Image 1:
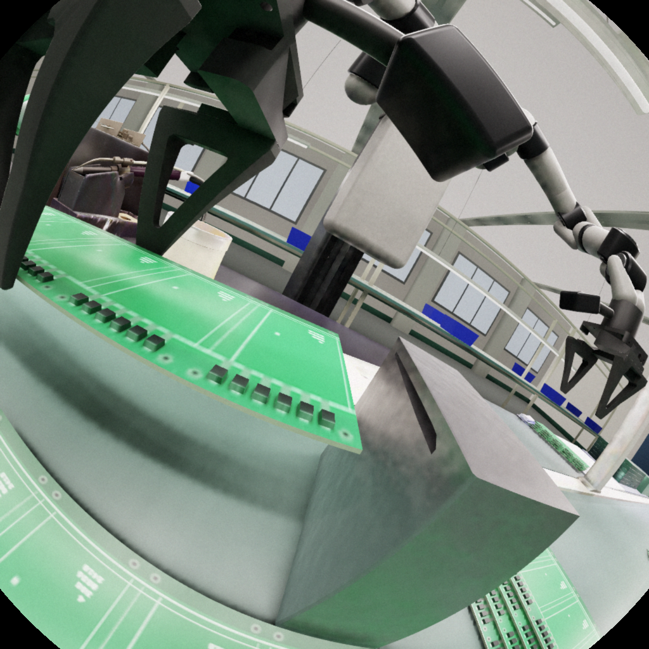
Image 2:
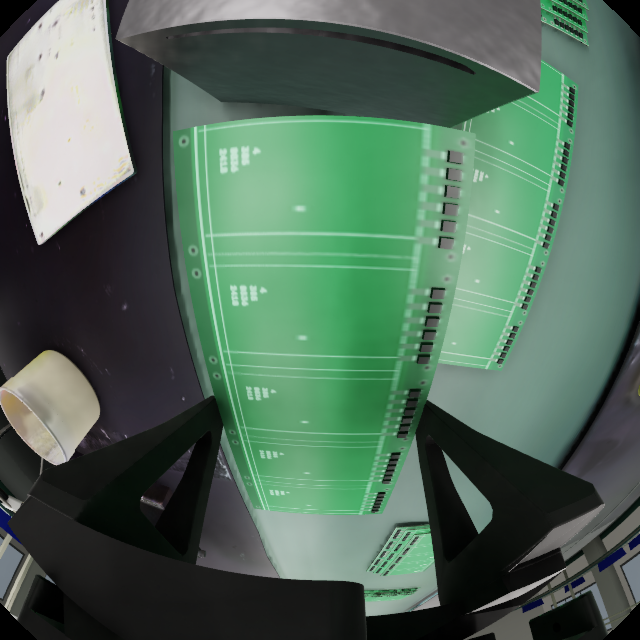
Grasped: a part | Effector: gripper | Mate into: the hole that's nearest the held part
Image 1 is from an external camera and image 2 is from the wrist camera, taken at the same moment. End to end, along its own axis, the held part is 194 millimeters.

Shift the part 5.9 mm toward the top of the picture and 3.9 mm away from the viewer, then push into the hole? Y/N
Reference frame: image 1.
No. Swing the part's tail end 6° toward the top of the picture and 8° away from the viewer, pivoting on its leading end. Then make that move, and push it straight in.
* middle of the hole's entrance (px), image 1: (408, 384)
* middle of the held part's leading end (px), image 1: (345, 370)
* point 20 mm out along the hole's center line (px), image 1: (358, 356)
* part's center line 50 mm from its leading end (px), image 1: (200, 307)
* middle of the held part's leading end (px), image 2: (321, 116)
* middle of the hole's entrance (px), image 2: (314, 33)
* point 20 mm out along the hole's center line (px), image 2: (299, 101)
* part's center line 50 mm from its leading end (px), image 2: (319, 298)
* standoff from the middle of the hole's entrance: 22.0 mm
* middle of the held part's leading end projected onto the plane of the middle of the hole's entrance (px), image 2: (337, 43)
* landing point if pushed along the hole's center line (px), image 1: (402, 401)
